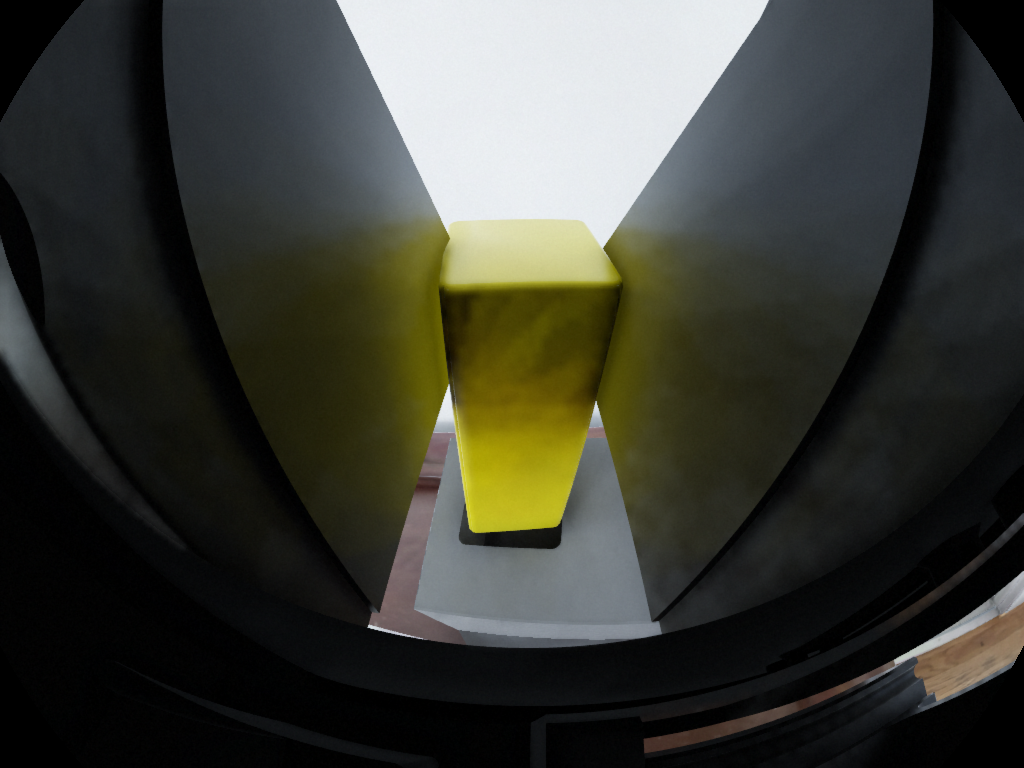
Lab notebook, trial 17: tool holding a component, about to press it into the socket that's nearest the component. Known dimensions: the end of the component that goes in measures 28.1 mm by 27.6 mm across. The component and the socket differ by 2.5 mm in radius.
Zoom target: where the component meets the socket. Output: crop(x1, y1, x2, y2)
crop(160, 200, 600, 640)
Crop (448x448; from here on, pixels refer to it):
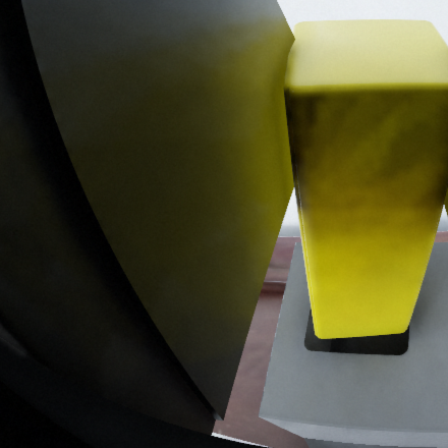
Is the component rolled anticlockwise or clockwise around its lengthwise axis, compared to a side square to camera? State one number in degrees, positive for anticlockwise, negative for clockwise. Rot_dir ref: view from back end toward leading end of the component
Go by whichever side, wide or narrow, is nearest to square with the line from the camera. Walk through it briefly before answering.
Across its leading end, its midline runs from (313, 299) to (401, 294)
Square to the camera, that would run from (313, 294) to (402, 299)
So it's rolled about 8° anticlockwise
Answer: 8
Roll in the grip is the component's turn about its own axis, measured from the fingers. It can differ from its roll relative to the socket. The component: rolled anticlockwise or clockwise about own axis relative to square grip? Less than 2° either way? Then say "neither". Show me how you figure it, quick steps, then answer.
Across its leading end, its midline runs from (313, 299) to (401, 294)
Square in the fingers, that would run from (313, 294) to (402, 298)
So it's rolled about 7° anticlockwise
Answer: anticlockwise
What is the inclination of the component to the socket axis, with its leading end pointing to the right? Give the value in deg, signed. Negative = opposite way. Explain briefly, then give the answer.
Leading end at (357, 297)
50 mm back along its center line: (365, 178)
If it were straight, that would be at (321, 190)
The difference has a component of 45.4 px to the right
At about 4.71 px/mm, that's 45.4 / 4.71 = 9.6 mm
Its back end leans asin(9.6 / 50) = 11° that way, so its leading end points to the left
Answer: -11
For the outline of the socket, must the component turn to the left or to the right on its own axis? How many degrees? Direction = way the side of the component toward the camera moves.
left, 12°
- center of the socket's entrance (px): (359, 305)
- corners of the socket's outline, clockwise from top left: (318, 261), (412, 261), (408, 355), (302, 350)
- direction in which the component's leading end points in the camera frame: [-0.03, 0.71, 0.70]
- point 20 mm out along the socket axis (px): (349, 275)
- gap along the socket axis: 5.8 mm
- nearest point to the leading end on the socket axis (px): (356, 297)
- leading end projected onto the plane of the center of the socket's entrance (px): (360, 305)
